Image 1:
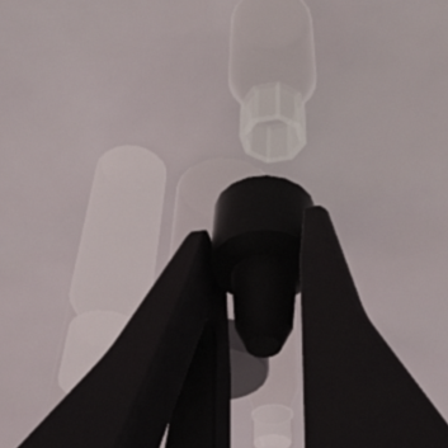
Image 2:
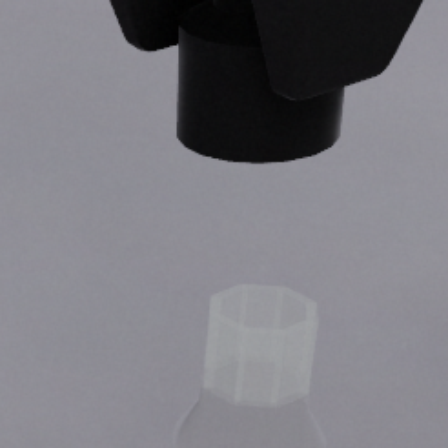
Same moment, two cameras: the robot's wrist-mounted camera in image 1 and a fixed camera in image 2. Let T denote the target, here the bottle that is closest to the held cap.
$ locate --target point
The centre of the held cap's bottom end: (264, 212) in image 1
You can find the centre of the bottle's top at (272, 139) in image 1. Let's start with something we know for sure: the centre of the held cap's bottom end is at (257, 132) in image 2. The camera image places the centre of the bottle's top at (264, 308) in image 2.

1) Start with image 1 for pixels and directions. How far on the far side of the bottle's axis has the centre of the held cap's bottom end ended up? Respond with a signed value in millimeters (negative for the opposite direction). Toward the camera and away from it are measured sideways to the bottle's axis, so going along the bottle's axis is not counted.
-4.8
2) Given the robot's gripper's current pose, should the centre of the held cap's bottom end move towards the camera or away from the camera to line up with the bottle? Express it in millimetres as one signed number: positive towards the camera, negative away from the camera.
-4.8
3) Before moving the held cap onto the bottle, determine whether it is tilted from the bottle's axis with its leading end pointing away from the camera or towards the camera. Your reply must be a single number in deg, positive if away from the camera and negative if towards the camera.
+2.9
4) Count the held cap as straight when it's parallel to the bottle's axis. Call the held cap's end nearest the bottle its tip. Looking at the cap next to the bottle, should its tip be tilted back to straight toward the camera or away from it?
Its tip should be tilted back toward the camera.
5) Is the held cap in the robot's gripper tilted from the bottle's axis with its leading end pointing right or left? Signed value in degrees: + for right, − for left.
+1.2
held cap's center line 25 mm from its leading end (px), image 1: (262, 325)
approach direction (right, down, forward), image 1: [-0.03, -0.69, 0.72]
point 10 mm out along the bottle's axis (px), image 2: (272, 235)
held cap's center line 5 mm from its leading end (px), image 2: (260, 90)
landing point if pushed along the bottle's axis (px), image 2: (238, 321)
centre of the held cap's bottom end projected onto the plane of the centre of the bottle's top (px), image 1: (264, 122)
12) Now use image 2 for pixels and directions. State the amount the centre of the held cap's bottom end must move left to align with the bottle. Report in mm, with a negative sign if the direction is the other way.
-2.9
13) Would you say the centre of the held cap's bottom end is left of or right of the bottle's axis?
left
